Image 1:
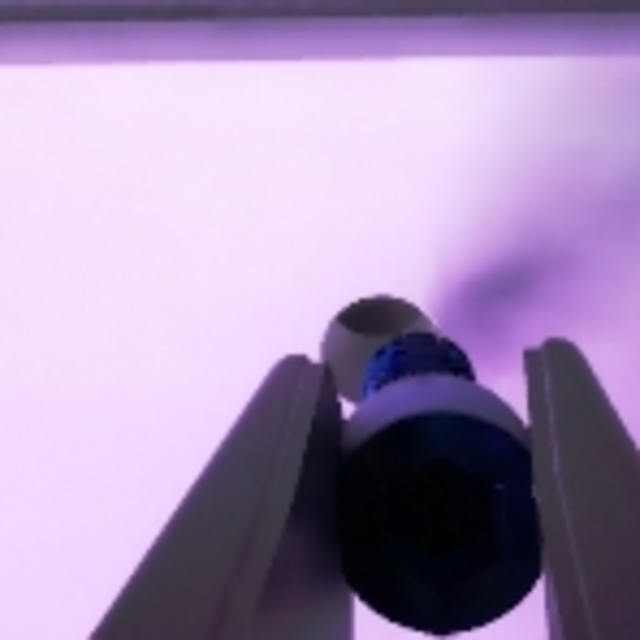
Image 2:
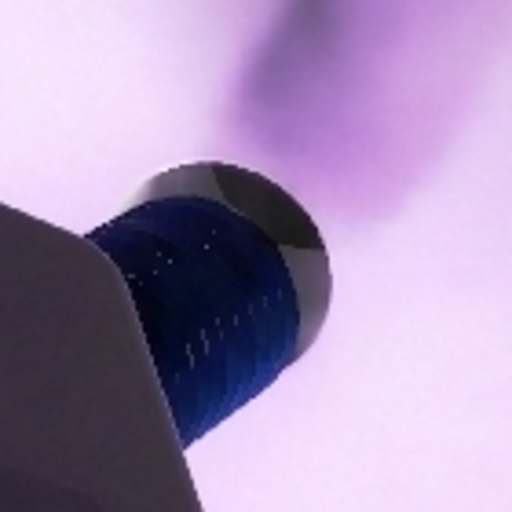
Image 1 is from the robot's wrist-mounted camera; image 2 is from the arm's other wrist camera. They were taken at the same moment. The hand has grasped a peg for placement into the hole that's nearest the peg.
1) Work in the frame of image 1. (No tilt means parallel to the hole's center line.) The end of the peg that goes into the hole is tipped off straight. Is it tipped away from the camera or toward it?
away
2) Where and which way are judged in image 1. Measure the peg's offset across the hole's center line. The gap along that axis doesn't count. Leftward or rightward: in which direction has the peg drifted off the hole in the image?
Rightward
